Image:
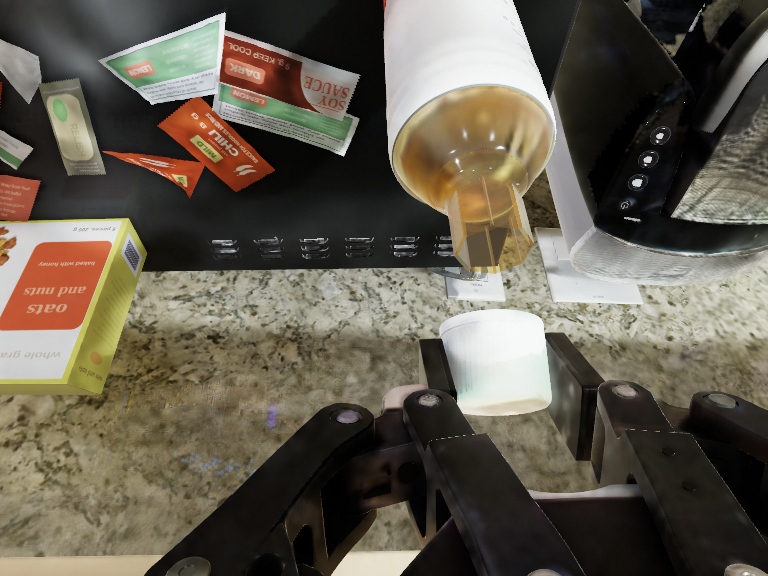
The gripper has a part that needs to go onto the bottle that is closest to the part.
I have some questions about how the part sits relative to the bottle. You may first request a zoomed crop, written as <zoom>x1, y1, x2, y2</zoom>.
<zoom>340, 200, 630, 490</zoom>
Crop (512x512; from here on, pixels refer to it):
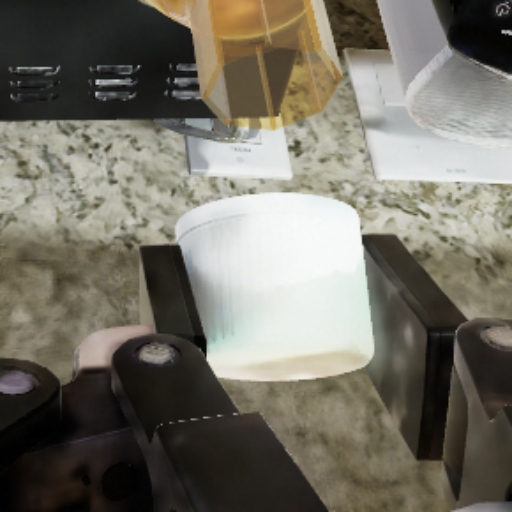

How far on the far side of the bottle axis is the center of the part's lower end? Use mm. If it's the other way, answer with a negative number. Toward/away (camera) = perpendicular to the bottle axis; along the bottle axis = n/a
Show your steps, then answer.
Leading end at (265,224), bottle at (271,88)
Gap along the axis ≈ 28.4 mm
Pushed straight on, it lands at (242,100)
Its miss has a component of 6.0 px further from the camera
Scale that way ≈ 3.25 px/mm
Offset = 6.0 / 3.25 = 1.8 mm
So: 1.8

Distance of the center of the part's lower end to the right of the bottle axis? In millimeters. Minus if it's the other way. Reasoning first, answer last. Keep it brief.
Leading end at (265,224), bottle at (271,88)
Gap along the axis ≈ 28.4 mm
Pushed straight on, it lands at (242,100)
Its miss has a component of 30.5 px to the left
Scale that way ≈ 5.28 px/mm
Offset = 30.5 / 5.28 = 5.8 mm
So: -5.8

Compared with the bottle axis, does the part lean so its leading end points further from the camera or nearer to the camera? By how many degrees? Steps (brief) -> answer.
If it were straight, the part would be seen about 59° from end-on
It's seen about 70° from end-on
Its rear end leans 70 - 59 = 11° further from the camera, so its leading end points nearer to the camera
So: 11° nearer

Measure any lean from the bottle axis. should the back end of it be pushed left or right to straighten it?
right

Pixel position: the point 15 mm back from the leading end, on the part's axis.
(270,307)

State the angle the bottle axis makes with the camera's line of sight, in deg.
51

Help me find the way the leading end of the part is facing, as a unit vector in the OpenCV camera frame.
[0.02, -0.91, 0.41]

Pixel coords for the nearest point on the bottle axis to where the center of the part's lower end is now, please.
(297,213)
